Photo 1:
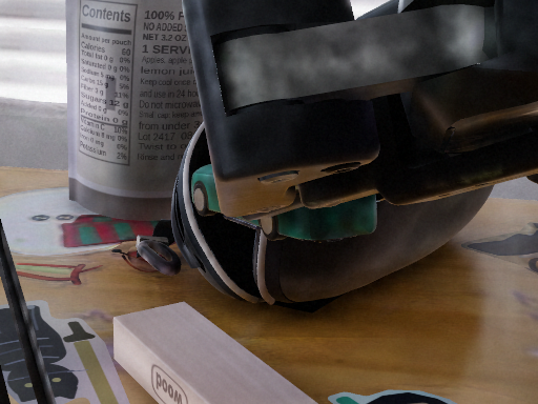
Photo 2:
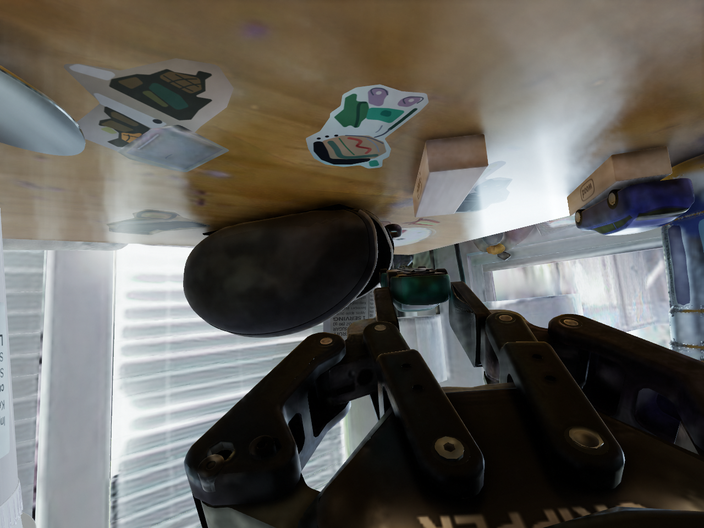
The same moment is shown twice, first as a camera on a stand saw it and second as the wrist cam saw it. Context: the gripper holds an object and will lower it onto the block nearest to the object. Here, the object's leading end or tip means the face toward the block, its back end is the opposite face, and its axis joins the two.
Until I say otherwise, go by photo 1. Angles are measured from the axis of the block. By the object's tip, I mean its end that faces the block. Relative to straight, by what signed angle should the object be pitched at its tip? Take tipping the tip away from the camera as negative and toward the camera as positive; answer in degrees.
-7°
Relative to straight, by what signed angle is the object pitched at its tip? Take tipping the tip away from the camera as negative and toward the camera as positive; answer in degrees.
+7°
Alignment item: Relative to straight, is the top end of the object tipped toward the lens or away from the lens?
The top end is tipped 7° away from the lens.
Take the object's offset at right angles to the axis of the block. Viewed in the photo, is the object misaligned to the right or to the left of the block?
Right
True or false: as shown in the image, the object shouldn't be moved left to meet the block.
False
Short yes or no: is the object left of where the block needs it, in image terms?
No
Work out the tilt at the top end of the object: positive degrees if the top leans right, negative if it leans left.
-4°
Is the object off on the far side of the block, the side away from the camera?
Yes
